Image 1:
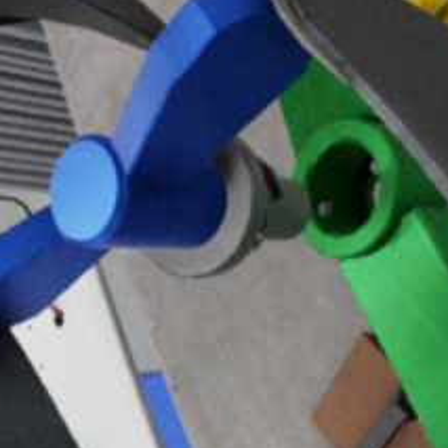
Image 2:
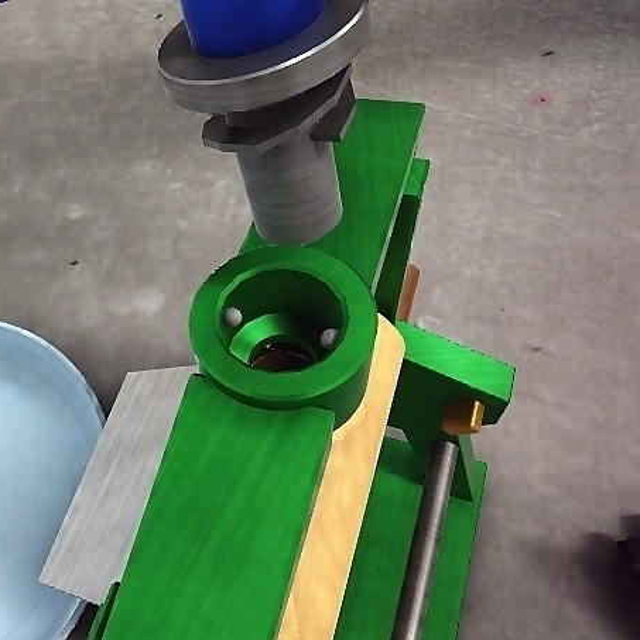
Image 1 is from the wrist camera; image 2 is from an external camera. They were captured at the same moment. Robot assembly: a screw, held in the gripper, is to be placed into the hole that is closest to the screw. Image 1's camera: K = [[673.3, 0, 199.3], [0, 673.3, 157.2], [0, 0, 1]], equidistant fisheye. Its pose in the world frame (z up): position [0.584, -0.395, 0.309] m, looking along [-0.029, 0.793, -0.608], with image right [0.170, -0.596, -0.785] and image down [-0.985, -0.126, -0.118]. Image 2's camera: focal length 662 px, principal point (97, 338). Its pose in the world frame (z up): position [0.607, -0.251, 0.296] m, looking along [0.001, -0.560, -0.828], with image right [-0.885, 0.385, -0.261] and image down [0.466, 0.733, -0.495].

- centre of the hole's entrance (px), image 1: (340, 187)
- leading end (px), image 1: (287, 209)
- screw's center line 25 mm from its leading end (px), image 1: (208, 202)
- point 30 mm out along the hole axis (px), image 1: (232, 172)
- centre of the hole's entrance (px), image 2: (279, 316)
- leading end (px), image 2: (299, 225)
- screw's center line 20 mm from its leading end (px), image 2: (273, 102)
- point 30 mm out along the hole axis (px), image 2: (271, 191)
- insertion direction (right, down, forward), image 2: [0.26, 0.50, 0.83]
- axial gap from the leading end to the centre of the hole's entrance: 17.0 mm
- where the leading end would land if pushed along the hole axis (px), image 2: (300, 290)
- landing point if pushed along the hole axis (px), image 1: (344, 214)
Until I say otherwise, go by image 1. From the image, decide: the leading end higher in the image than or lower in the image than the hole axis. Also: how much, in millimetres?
5.6 mm lower
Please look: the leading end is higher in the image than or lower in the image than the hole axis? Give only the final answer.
lower
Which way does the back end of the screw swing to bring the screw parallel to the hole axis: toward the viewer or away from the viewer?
away
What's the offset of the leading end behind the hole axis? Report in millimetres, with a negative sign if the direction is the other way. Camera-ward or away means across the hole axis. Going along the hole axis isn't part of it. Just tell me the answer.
-2.0
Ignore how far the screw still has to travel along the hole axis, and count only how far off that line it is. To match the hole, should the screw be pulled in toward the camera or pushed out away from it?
Pushed out
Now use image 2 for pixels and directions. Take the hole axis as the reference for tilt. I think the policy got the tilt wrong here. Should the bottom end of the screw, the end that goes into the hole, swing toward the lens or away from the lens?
away
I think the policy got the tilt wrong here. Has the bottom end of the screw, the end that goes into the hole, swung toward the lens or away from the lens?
toward
